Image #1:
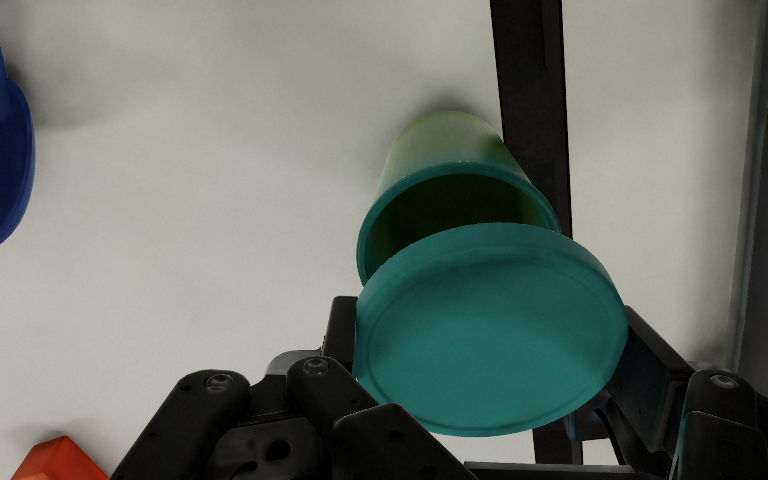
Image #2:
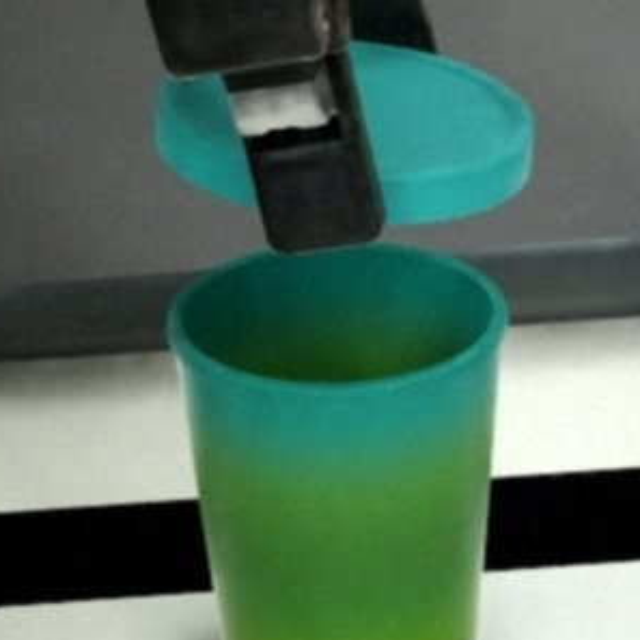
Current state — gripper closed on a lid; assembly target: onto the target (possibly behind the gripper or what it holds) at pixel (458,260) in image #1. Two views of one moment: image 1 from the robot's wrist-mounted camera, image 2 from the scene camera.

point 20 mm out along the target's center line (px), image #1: [463, 297]
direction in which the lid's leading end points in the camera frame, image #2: [-0.11, 0.90, 0.42]
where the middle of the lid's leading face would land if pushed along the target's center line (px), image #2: [349, 301]
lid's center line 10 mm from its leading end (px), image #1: [488, 357]
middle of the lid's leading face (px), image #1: [482, 329]

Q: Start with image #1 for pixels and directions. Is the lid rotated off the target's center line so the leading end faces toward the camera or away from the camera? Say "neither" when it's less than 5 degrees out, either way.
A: toward

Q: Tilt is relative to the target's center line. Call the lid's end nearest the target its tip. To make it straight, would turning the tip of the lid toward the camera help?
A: No

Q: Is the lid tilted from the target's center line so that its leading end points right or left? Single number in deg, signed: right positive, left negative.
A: -1

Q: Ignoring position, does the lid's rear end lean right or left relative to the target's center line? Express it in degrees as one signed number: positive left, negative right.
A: -1
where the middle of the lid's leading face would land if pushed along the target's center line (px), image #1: [471, 265]
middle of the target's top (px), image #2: [337, 310]
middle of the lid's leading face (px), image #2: [343, 151]

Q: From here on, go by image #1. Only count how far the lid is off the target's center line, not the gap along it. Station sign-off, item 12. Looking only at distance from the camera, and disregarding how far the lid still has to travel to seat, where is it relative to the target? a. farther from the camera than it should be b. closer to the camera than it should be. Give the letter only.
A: a

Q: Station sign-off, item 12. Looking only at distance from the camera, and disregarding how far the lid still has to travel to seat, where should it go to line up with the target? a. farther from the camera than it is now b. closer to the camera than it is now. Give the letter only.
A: b

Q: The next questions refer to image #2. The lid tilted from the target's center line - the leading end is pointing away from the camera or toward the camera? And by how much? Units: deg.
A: toward, 2 degrees
